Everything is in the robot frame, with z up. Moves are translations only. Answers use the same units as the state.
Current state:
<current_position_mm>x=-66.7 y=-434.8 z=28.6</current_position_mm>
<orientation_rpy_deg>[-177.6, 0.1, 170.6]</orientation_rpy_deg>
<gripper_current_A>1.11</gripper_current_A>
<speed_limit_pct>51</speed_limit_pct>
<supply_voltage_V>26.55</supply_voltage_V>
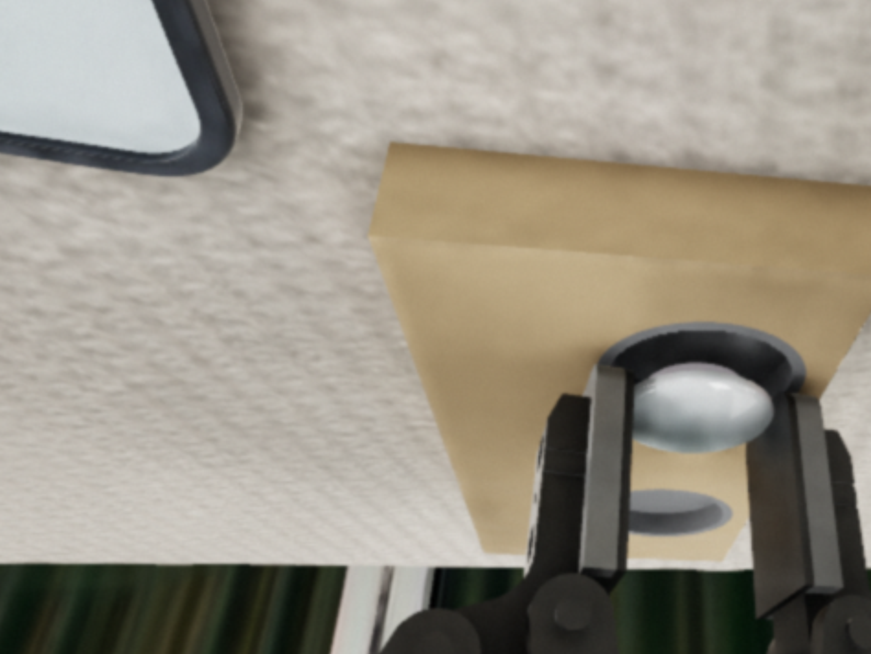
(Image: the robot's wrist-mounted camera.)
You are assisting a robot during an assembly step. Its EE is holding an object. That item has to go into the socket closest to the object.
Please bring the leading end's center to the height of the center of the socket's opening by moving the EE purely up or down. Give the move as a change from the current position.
x=0.0 y=0.0 z=-0.5

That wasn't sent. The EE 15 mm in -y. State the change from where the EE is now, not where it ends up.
x=0.0 y=-15.0 z=0.0
